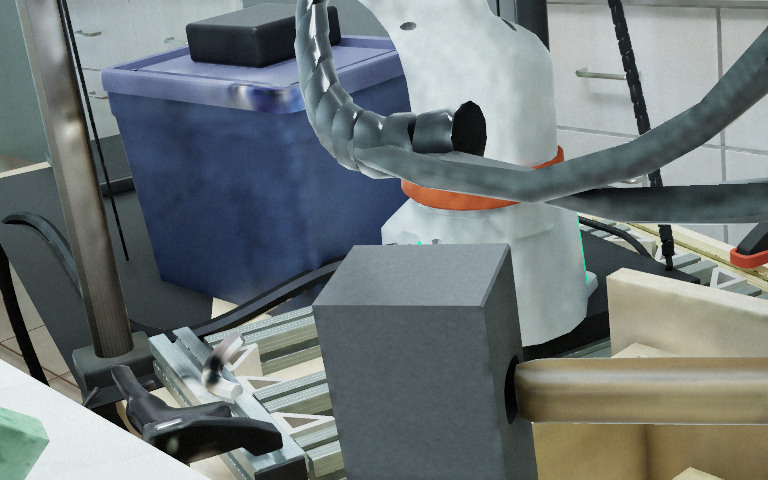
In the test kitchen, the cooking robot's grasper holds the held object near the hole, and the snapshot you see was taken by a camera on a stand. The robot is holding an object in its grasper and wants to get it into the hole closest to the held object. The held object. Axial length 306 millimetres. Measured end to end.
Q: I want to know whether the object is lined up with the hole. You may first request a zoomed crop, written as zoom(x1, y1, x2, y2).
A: zoom(458, 170, 768, 480)
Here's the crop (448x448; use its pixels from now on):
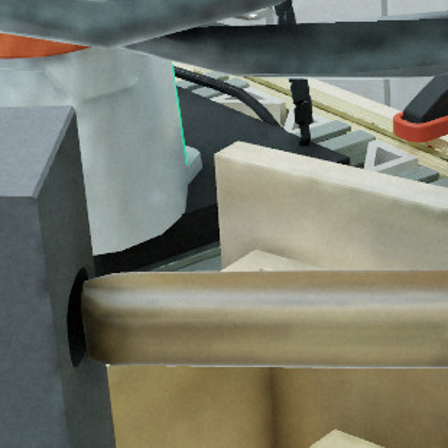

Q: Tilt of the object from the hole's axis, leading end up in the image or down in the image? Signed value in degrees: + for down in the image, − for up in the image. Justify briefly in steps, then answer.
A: Leading end at (88, 319)
50 mm back along its center line: (408, 320)
If it were straight, that would be at (408, 328)
The difference has a component of 7.5 px up in the image
At about 6.56 px/mm, that's 7.5 / 6.56 = 1.1 mm
Its rear end leans asin(1.1 / 50) = 1° that way, so its leading end points down in the image
=> 1

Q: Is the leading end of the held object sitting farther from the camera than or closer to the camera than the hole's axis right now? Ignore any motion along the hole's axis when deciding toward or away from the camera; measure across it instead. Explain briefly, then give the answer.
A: Leading end at (88, 319), hole at (79, 316)
Gap along the axis ≈ 0.3 mm
Pushed straight in, it lands at (86, 319)
Its miss has a component of 7.2 px farther from the camera
Scale that way ≈ 1.34 px/mm
Offset = 7.2 / 1.34 = 5.4 mm
=> Farther

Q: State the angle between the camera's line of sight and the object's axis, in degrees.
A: 78

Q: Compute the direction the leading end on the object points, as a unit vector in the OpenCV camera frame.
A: [-0.95, 0.04, 0.32]
